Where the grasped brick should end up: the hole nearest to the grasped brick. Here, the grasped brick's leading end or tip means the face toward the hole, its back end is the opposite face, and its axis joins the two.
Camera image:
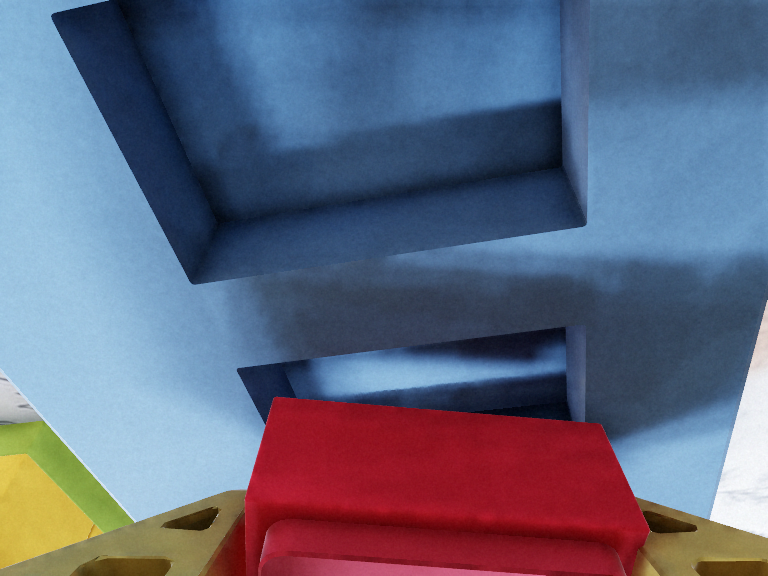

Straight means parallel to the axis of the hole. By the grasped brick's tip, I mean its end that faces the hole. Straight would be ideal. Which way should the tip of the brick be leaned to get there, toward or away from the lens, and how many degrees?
Toward the lens, 13°

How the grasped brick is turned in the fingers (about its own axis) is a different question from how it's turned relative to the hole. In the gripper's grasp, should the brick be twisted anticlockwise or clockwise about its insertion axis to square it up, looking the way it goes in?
Anticlockwise

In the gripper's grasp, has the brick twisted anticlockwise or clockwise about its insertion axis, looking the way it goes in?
Clockwise

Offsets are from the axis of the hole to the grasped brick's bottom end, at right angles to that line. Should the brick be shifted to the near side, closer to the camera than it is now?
Yes

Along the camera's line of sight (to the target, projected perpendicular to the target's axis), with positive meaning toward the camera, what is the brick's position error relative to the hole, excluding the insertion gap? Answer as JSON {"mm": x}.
{"mm": -6.7}

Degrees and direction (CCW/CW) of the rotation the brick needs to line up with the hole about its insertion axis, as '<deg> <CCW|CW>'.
17 CCW
